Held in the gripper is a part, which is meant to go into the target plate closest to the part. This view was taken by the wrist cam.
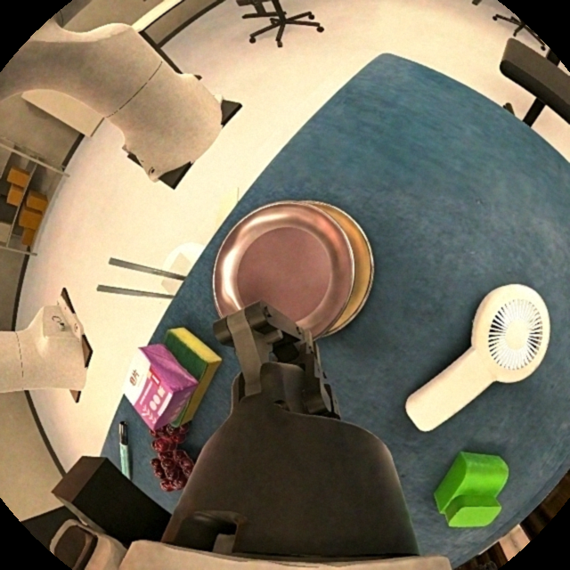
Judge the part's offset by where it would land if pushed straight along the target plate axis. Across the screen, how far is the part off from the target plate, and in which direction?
16.2 mm to the left
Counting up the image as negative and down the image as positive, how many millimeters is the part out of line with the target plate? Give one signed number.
+7.8 mm
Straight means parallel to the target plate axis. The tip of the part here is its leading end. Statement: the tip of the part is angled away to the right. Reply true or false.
true
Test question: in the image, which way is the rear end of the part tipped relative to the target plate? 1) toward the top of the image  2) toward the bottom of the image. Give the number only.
1
